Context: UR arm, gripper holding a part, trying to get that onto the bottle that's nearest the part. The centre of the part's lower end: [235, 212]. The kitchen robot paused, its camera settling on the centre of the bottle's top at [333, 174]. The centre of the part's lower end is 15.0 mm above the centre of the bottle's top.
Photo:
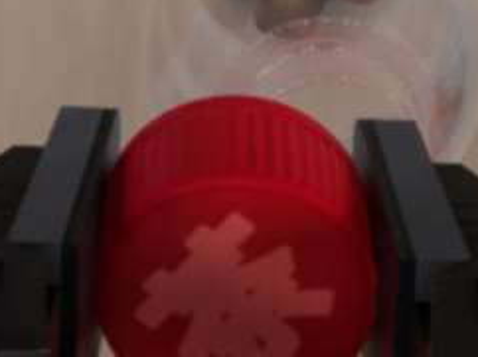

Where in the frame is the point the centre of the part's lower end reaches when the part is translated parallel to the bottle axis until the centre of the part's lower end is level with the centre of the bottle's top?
[239, 169]
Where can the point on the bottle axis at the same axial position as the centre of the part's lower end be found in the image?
[338, 217]
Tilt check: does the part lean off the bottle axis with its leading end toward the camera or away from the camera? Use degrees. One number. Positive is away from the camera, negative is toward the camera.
-13
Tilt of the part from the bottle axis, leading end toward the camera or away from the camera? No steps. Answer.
toward
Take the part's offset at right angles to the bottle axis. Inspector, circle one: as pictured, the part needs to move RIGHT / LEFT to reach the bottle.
Right
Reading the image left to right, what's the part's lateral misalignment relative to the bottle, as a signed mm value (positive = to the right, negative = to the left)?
-11.6 mm
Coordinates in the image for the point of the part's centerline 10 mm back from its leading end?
[234, 266]
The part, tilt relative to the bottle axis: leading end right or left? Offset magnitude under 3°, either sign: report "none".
none
